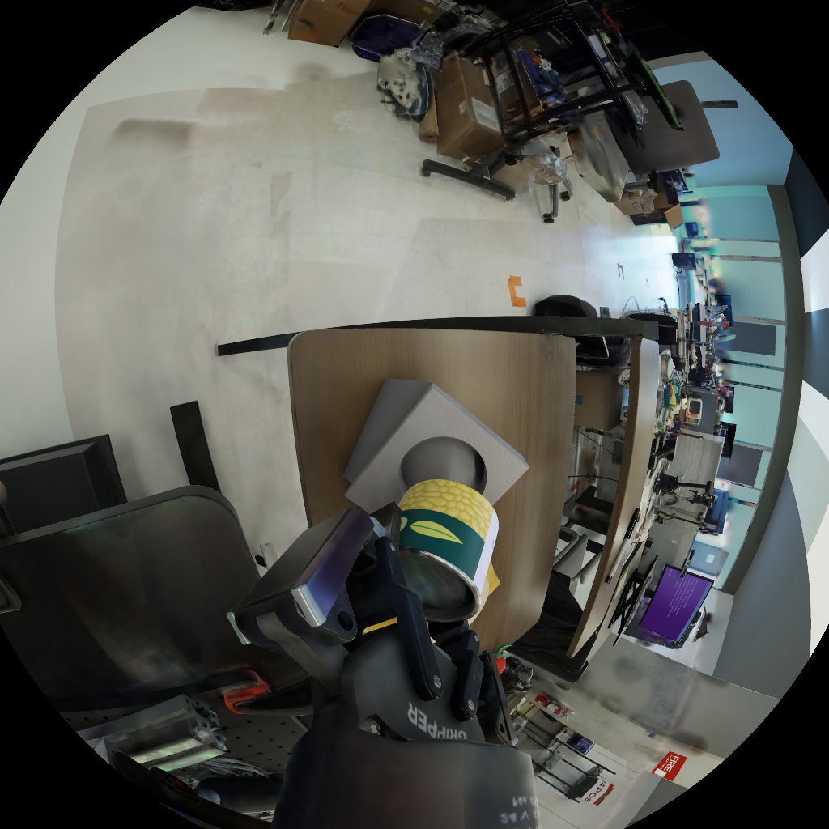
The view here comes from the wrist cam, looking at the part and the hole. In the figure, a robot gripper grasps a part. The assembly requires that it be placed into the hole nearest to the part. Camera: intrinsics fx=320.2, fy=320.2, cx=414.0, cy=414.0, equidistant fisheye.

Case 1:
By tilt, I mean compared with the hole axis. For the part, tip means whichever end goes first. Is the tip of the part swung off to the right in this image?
Yes.
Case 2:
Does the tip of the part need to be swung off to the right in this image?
No.
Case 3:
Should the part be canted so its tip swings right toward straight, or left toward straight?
Left
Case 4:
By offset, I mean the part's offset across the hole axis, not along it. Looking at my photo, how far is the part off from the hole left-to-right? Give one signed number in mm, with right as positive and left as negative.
+4.4 mm
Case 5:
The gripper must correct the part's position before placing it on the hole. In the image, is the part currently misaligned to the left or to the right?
To the right
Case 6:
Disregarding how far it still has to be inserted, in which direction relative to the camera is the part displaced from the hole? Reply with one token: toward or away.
away
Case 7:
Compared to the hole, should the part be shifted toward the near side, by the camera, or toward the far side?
Toward the near side, 10.4 mm.
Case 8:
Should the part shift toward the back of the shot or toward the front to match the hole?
Toward the front
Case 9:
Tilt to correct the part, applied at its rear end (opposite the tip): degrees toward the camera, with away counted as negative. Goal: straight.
11°
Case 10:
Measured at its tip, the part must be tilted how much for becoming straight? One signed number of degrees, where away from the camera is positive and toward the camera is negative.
+11°
